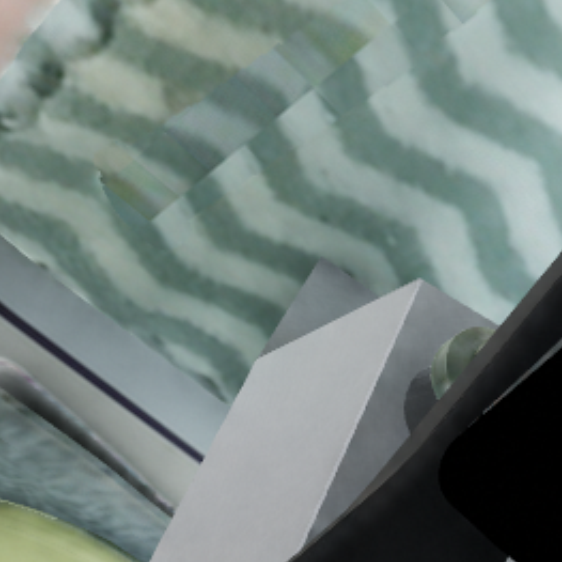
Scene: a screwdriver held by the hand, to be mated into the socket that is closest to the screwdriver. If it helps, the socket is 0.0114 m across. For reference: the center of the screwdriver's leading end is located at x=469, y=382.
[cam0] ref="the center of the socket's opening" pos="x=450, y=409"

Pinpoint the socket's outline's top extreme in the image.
x=437, y=361
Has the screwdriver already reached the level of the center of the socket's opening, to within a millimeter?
no
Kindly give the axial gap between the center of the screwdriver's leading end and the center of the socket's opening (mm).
7
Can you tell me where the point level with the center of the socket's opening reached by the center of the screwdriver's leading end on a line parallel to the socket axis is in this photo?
x=438, y=391
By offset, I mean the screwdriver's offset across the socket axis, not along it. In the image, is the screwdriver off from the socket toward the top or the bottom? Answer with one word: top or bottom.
top
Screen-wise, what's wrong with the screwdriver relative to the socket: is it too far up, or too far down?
It's too far up on the screen.
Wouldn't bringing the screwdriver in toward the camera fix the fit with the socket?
No
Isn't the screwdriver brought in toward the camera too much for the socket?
Yes
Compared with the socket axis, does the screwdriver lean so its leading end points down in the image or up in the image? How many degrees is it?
9° down
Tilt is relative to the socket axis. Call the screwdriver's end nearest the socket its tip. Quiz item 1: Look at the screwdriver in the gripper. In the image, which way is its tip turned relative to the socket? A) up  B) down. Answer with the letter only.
B
